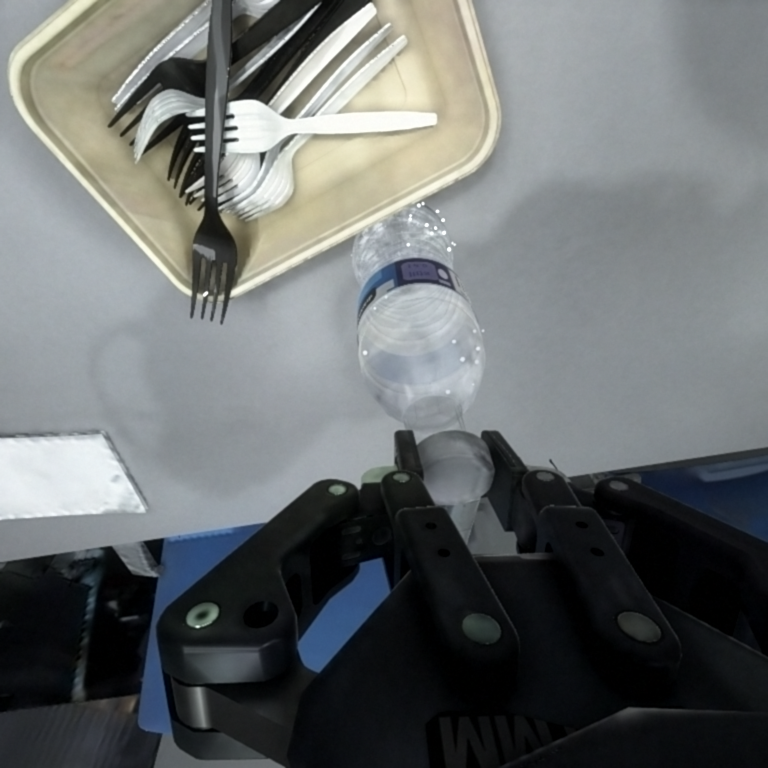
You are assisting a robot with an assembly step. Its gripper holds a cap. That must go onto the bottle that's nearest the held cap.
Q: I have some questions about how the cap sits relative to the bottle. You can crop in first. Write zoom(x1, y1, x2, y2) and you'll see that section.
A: zoom(350, 370, 500, 520)
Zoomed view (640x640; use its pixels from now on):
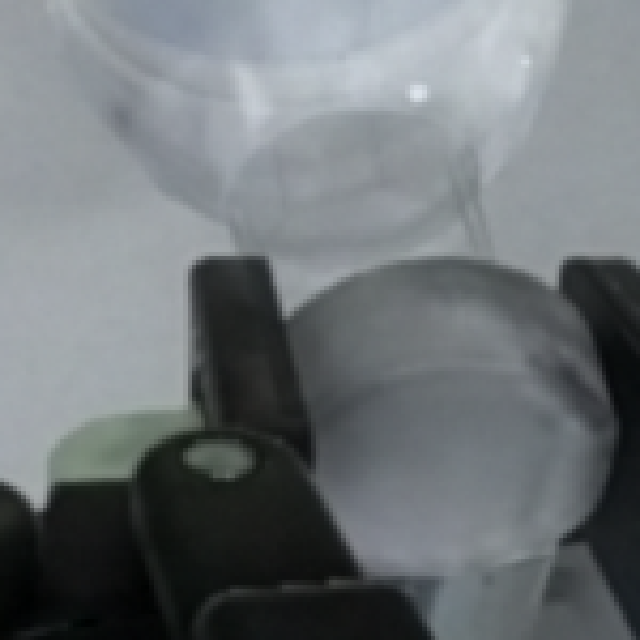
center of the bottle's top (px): (368, 271)
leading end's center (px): (422, 368)
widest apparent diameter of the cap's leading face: 337 px
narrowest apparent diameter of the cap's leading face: 219 px
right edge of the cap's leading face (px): (590, 339)
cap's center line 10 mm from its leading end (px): (440, 459)
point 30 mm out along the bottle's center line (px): (420, 544)
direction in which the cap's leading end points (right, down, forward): [-0.03, -0.64, 0.77]
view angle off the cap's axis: 50.1°
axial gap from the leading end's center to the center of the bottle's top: 11.6 mm
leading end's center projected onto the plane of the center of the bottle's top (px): (402, 272)
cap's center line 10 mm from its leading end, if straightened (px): (442, 460)
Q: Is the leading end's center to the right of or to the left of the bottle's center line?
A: right
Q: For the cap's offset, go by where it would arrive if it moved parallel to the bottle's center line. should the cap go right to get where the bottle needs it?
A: no
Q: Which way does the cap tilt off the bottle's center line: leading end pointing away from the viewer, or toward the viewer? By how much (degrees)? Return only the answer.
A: 0.7° away
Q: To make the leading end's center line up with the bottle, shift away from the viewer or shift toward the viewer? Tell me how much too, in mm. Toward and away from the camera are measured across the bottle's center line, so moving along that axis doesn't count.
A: 0.9 mm toward
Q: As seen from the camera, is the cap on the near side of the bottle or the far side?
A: far
